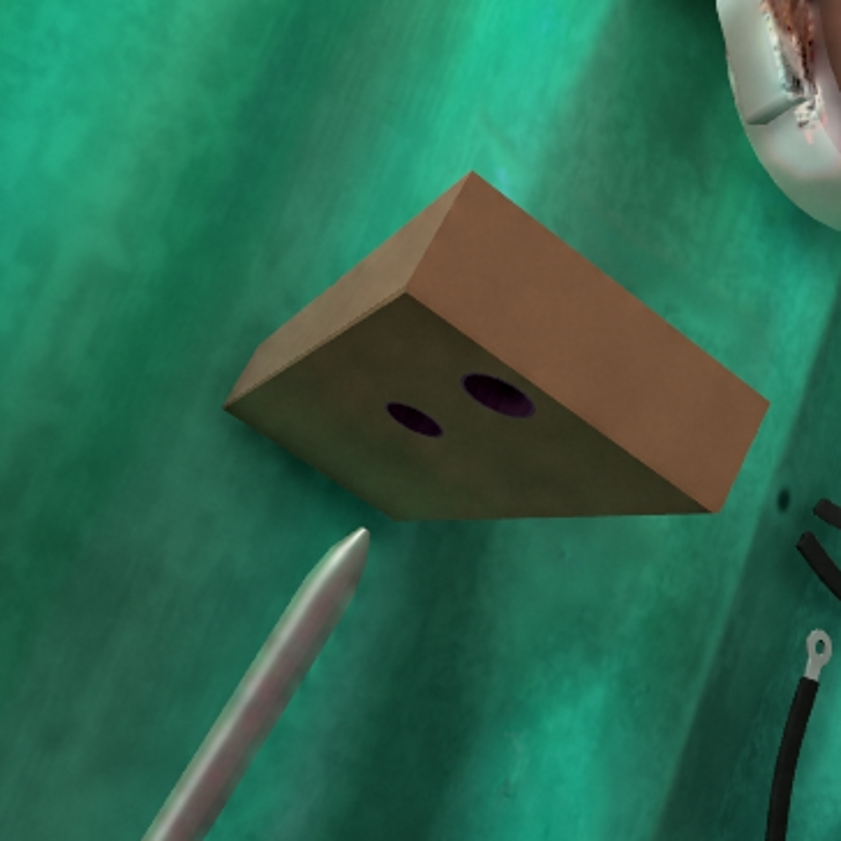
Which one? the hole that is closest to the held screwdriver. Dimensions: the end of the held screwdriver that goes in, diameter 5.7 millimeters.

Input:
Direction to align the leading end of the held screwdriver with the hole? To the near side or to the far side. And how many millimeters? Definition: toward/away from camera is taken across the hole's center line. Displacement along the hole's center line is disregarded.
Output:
far side, 2 mm

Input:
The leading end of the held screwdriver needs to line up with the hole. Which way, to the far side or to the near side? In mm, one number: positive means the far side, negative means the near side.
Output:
2

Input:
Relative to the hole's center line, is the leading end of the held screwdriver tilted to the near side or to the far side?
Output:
near side

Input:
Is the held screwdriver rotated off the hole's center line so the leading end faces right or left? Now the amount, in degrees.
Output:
right, 3°

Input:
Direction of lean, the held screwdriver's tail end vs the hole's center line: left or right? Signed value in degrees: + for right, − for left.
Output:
-3
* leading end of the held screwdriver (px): (365, 530)
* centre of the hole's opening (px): (497, 395)
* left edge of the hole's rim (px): (464, 379)
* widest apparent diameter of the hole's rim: 73 px
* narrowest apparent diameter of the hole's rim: 29 px
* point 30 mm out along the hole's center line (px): (378, 618)
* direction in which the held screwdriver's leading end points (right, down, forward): [0.54, -0.84, 0.08]
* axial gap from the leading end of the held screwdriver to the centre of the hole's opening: 22 mm
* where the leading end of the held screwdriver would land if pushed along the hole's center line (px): (455, 366)
